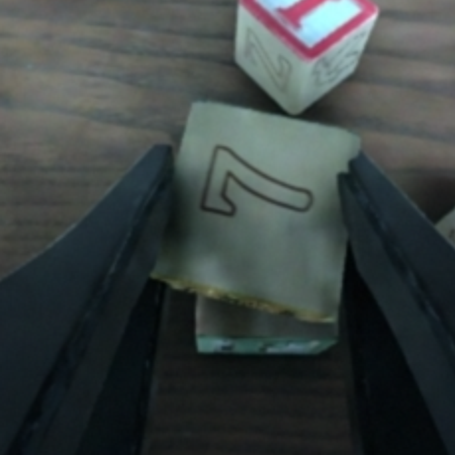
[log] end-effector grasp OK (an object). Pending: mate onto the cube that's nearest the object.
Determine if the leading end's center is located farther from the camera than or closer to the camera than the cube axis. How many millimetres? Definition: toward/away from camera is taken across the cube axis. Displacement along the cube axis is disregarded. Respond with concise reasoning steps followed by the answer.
Leading end at (252, 229), cube at (267, 261)
Gap along the axis ≈ 4.1 mm
Pushed straight on, it lands at (251, 234)
Its miss has a component of 20.2 px farther from the camera
Scale that way ≈ 4.58 px/mm
Offset = 20.2 / 4.58 = 4.4 mm
Answer: Farther, 4.4 mm
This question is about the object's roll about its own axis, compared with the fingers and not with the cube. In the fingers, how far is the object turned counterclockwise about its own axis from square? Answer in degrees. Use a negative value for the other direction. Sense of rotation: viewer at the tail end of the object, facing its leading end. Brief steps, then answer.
Across its leading end, its midline runs from (185, 213) to (321, 245)
Square in the fingers, that would run from (183, 226) to (322, 231)
So it's rolled about 11° clockwise
Answer: -11
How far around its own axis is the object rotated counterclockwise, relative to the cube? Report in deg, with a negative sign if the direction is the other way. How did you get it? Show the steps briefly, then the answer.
Across its leading end, its midline runs from (185, 213) to (321, 245)
Matched to the cube, that would run from (183, 228) to (322, 229)
So it's rolled about 12° clockwise
Answer: -12
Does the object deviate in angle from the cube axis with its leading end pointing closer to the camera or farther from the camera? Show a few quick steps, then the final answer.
If it were straight, the object would be seen about 18° from end-on
It's seen about 9° from end-on
Its tail end leans 18 - 9 = 9° closer to the camera, so its leading end points farther from the camera
Answer: Farther
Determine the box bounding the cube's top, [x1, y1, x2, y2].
[197, 193, 341, 340]
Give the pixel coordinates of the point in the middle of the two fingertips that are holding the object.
(255, 170)
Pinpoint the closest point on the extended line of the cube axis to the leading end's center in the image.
(269, 256)
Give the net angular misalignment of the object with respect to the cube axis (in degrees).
8°
